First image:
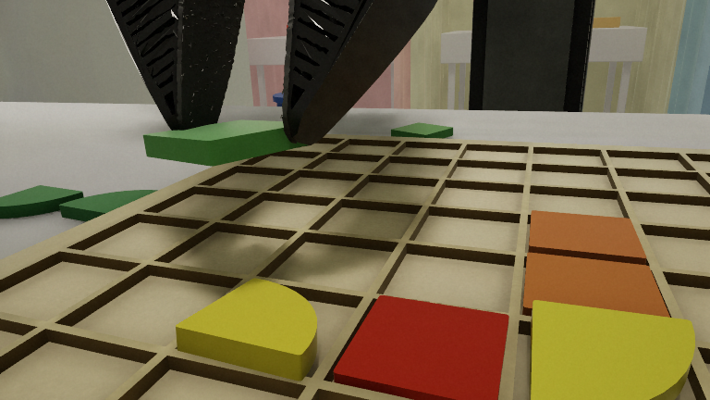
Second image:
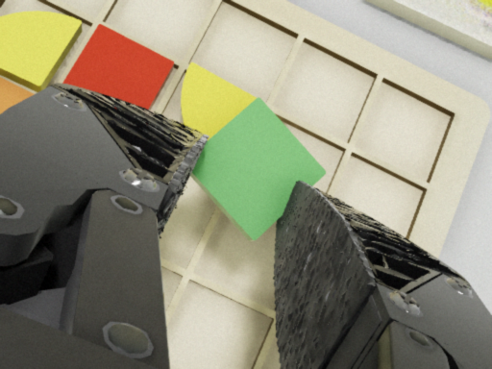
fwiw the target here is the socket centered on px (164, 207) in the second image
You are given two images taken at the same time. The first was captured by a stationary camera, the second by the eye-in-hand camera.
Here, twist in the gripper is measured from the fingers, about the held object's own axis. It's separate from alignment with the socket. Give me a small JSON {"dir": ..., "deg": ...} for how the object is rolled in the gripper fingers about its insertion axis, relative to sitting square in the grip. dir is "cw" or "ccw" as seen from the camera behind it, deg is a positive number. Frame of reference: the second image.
{"dir": "cw", "deg": 23}
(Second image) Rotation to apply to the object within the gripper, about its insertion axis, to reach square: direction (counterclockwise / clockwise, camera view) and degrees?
counterclockwise, 23°
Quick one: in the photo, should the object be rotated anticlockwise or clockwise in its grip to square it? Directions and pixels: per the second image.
It should be rotated anticlockwise in its grip.
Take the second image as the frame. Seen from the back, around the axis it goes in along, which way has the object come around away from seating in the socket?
Clockwise
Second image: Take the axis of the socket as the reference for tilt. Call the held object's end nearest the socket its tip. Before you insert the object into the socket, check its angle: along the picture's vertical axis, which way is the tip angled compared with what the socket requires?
Up
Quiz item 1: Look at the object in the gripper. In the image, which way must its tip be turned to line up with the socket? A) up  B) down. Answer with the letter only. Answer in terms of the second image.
B
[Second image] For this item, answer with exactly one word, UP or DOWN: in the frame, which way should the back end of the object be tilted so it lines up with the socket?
UP
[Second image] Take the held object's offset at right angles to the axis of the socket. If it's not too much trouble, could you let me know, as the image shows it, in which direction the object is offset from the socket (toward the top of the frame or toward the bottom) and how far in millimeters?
Toward the top of the frame, 4.8 mm
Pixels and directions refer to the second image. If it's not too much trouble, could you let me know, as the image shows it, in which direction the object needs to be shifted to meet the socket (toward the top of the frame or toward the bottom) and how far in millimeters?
Toward the bottom of the frame, 4.8 mm
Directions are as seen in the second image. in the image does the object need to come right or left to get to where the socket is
left
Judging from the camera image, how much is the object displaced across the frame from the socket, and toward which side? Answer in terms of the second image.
21.4 mm toward the right
